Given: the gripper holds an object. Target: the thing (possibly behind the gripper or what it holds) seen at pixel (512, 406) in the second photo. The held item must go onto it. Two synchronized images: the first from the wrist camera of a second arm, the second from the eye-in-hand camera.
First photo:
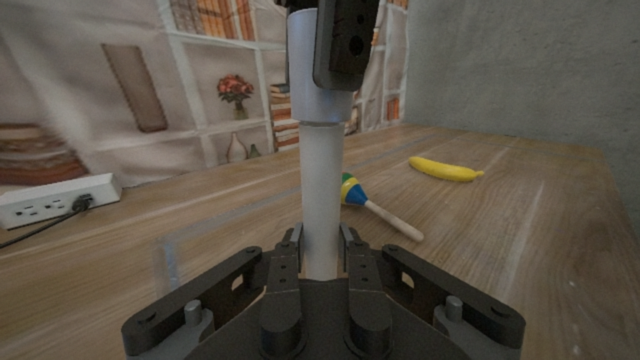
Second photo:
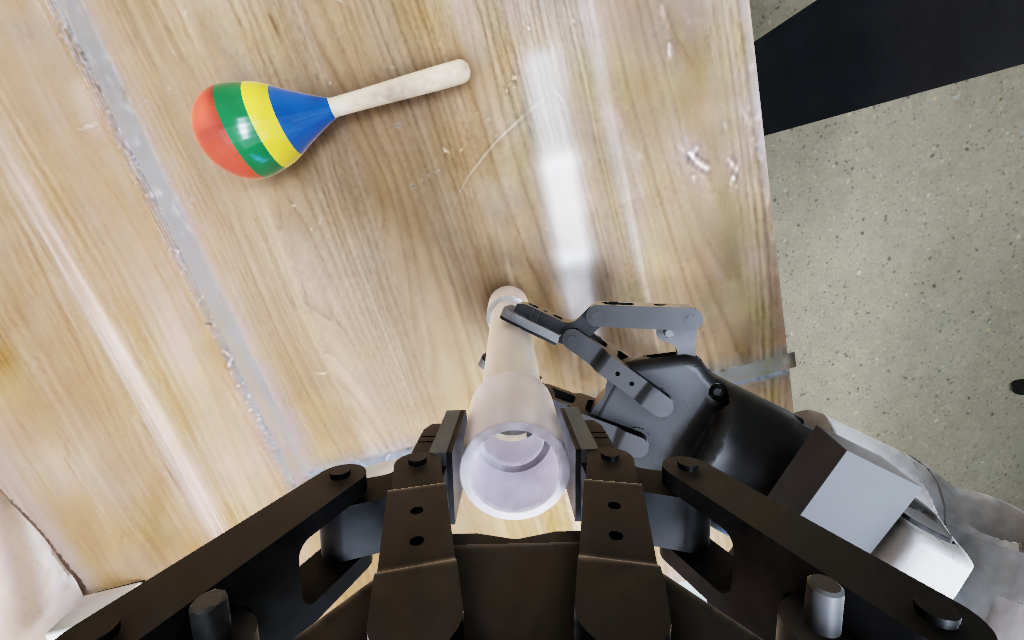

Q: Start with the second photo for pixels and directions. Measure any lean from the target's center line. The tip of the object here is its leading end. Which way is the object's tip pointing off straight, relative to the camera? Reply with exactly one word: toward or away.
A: away
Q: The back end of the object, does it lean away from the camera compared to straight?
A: No
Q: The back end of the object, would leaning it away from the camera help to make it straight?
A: Yes
